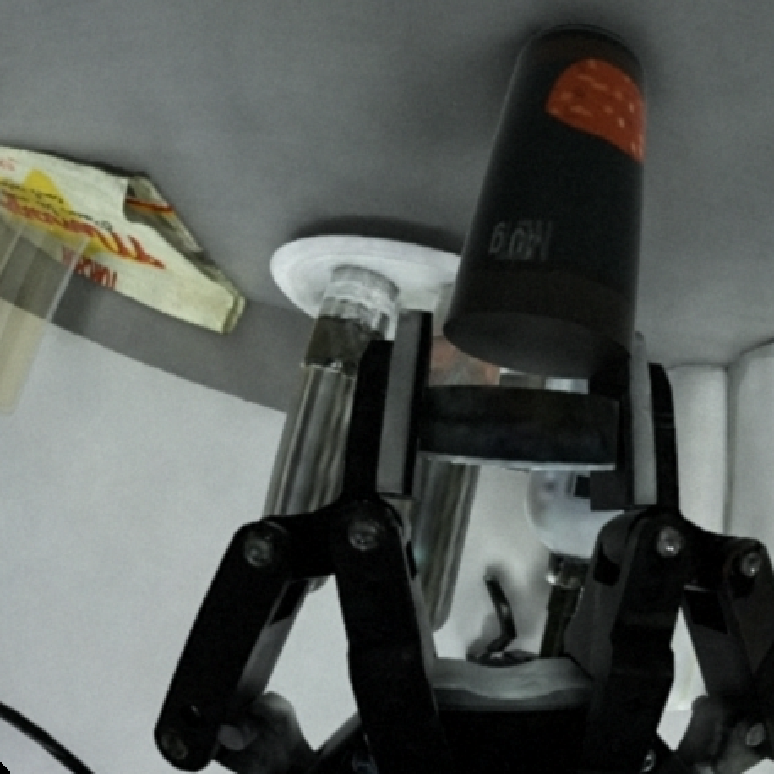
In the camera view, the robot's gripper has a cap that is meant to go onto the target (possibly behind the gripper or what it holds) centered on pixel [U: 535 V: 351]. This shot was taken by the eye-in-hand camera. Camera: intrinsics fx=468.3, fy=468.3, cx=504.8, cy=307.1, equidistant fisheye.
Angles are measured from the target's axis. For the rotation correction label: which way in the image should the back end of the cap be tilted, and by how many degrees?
Left, 7°
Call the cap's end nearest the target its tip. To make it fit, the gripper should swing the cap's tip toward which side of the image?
Right
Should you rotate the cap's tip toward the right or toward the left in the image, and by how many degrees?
Toward the right, 7°
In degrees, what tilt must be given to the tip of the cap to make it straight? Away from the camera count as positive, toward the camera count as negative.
+5°
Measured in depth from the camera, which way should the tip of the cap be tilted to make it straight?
Away from the camera
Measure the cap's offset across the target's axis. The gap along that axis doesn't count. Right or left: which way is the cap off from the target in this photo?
It's off to the left.
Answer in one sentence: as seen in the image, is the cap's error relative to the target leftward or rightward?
Its error is leftward.
